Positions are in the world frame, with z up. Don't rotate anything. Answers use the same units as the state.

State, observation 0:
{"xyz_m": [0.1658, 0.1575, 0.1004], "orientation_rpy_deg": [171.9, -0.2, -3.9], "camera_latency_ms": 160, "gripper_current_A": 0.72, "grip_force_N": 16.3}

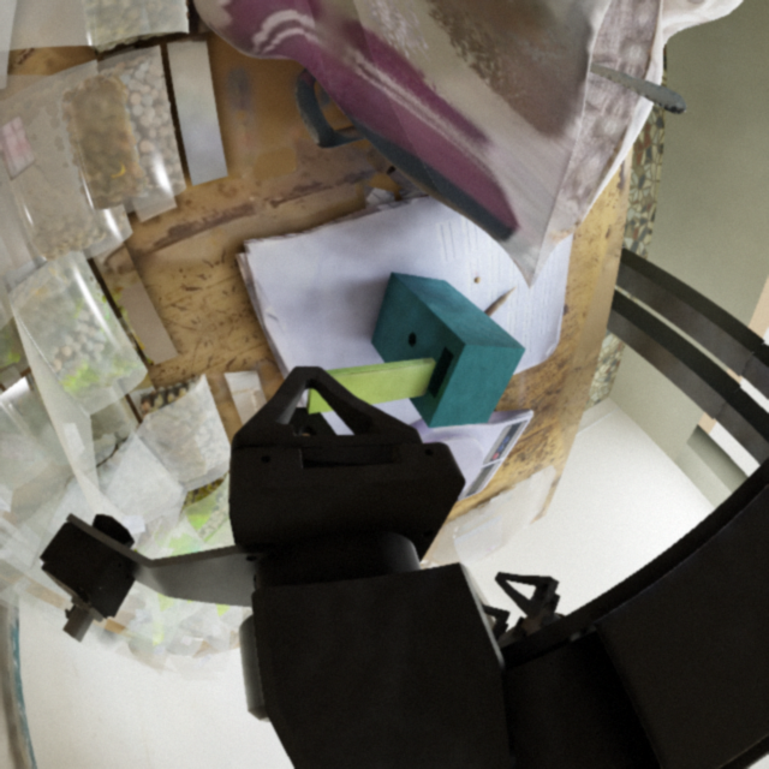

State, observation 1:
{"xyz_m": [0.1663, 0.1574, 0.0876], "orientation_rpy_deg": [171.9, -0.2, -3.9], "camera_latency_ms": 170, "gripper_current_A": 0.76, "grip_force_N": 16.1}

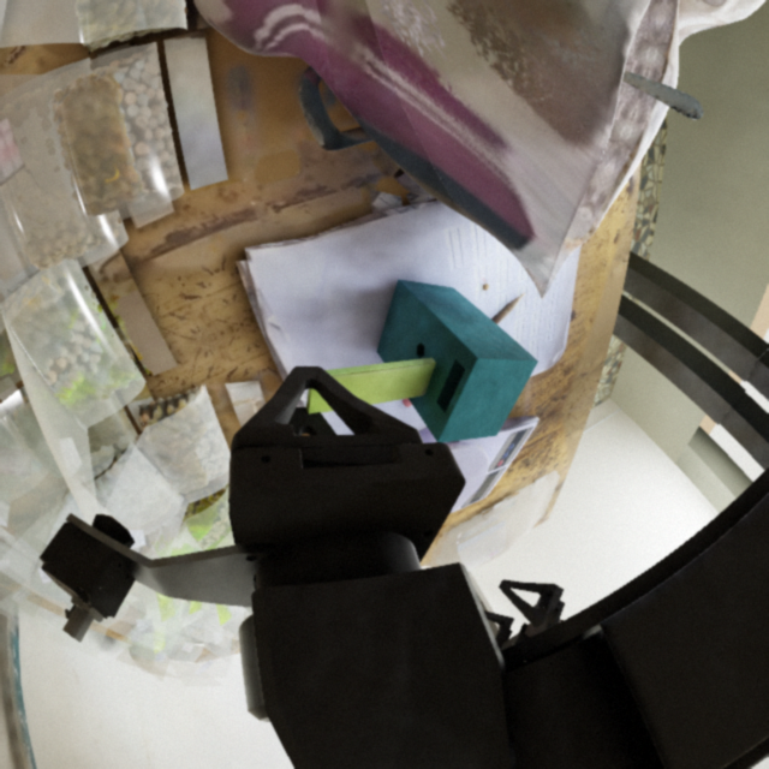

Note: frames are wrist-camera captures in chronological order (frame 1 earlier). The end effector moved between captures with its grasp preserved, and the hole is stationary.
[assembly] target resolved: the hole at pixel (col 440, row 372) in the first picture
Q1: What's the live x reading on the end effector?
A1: 0.1663 m
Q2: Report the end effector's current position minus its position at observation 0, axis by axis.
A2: [0.0005, -0.0001, -0.0128]
